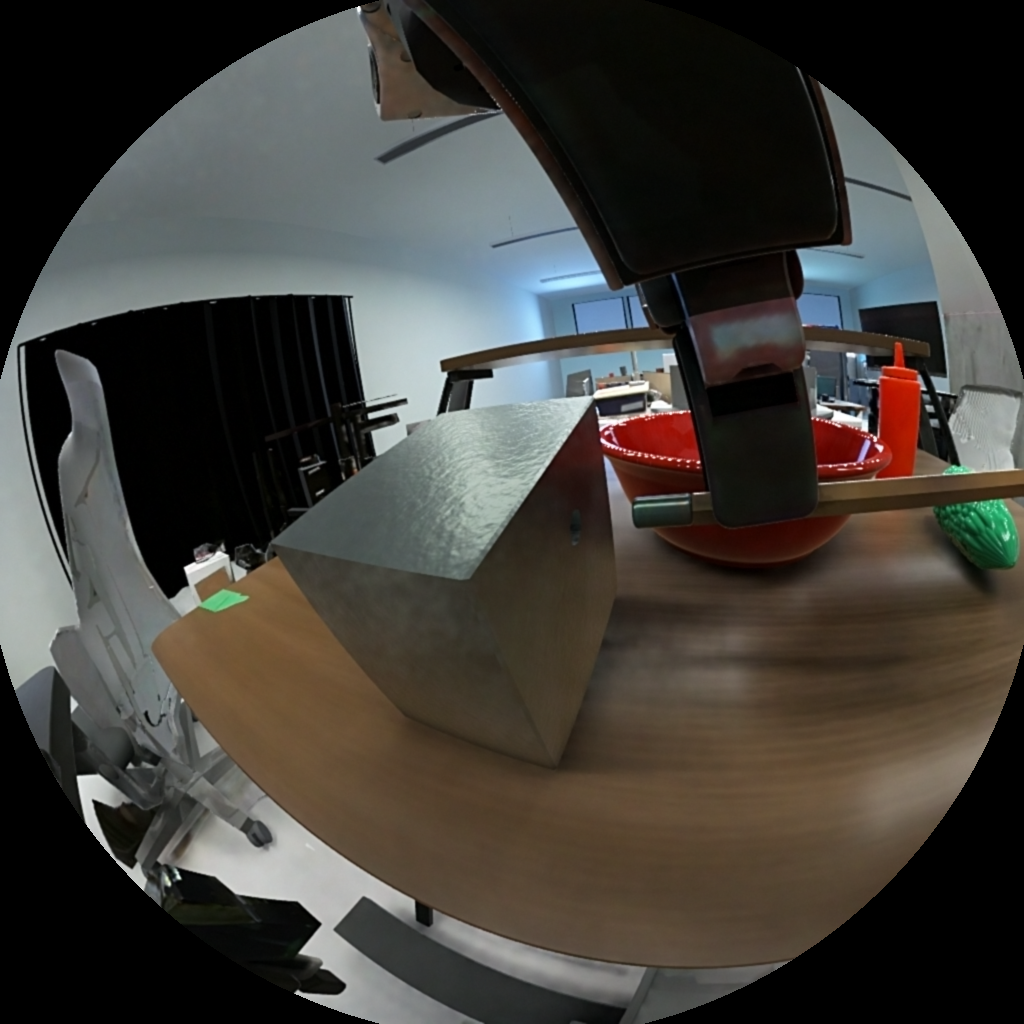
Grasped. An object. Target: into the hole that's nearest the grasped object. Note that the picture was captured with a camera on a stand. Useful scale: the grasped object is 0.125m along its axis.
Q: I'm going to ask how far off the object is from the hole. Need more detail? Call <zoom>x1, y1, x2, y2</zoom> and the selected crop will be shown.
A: <zoom>560, 400, 750, 590</zoom>
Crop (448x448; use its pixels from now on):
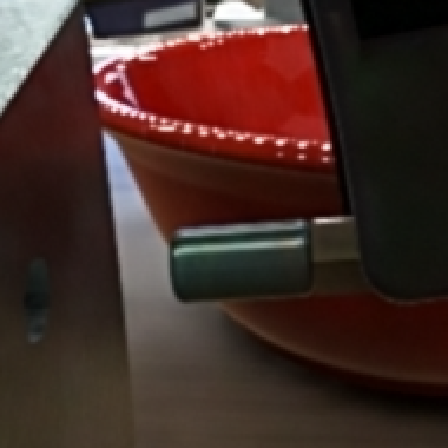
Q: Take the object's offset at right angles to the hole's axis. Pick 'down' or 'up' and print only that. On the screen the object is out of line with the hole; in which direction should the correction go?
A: down
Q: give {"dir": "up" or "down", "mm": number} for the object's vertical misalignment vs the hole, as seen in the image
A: {"dir": "up", "mm": 3}
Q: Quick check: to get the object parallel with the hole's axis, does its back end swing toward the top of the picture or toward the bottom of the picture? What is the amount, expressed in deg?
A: Down, 5°
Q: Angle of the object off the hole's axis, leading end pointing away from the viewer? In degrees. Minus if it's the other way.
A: 3
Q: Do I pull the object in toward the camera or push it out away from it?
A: Pull it in toward the camera, 6 mm.
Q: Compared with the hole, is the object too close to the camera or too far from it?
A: Too far
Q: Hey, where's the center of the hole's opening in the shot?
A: (37, 299)
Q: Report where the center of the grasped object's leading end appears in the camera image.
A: (174, 267)
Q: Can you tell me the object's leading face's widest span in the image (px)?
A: 74 px
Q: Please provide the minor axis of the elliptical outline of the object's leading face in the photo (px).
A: 13 px
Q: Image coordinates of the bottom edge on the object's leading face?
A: (176, 304)
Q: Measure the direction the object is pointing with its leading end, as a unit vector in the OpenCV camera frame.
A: [-0.87, 0.07, 0.49]
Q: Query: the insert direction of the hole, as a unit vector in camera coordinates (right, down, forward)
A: [-0.89, -0.03, 0.46]
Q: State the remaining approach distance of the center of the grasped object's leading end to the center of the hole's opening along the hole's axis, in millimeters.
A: 11 mm
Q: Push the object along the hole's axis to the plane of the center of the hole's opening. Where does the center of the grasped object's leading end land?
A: (58, 264)
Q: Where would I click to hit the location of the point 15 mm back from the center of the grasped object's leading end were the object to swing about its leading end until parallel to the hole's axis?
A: (335, 272)
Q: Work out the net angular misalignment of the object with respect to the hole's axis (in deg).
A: 6°
